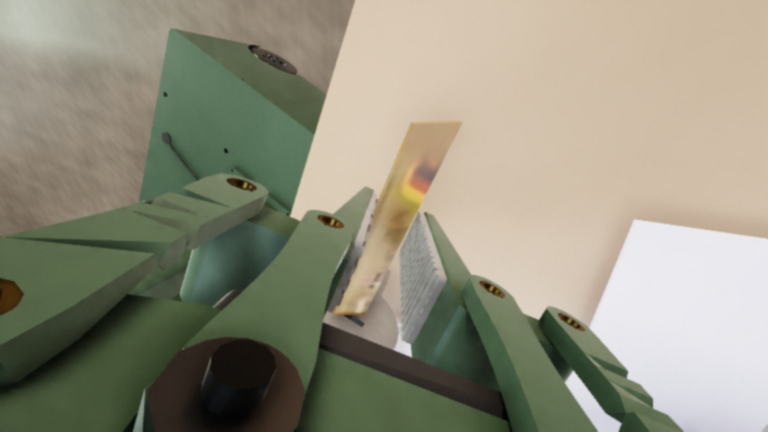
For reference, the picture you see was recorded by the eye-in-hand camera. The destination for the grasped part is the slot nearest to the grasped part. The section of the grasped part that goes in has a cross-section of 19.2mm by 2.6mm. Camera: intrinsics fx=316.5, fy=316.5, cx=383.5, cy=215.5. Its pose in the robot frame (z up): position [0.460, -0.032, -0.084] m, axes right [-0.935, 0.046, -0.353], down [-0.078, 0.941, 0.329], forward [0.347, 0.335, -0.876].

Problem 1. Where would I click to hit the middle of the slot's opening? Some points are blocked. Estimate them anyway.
x=347, y=315
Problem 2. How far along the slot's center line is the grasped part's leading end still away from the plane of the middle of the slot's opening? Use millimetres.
0.7 mm
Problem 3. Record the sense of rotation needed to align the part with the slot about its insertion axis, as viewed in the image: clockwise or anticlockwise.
clockwise
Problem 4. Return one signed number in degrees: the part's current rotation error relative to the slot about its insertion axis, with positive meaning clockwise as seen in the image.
-40.8
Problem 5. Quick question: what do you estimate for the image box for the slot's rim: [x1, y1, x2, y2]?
[330, 303, 364, 327]
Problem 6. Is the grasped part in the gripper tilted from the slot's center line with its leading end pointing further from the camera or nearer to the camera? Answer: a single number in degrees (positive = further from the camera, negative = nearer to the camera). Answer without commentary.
-5.8
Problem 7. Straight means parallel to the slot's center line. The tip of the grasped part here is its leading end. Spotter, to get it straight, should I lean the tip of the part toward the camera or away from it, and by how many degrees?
Away from the camera, 5.8°
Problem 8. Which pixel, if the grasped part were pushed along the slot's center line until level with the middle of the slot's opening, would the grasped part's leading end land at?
x=347, y=314
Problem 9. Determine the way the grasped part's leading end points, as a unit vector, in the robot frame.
[0.42, 0.90, 0.10]
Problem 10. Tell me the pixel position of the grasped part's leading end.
x=347, y=313
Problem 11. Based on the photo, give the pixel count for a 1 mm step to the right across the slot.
1.9
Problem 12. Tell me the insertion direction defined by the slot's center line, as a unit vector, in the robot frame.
[0.45, 0.89, 0.00]
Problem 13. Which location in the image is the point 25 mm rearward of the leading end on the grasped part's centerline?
x=364, y=277
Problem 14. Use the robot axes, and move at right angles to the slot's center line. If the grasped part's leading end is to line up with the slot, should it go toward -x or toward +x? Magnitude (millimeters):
-x, 0.3 mm
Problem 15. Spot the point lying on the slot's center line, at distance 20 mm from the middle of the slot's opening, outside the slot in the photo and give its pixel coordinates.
x=360, y=288
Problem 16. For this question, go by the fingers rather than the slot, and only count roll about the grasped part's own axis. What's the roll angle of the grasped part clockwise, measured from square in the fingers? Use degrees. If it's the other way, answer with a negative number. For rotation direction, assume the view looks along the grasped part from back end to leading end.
-26.0
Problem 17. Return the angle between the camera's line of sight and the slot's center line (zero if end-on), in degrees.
44.6°
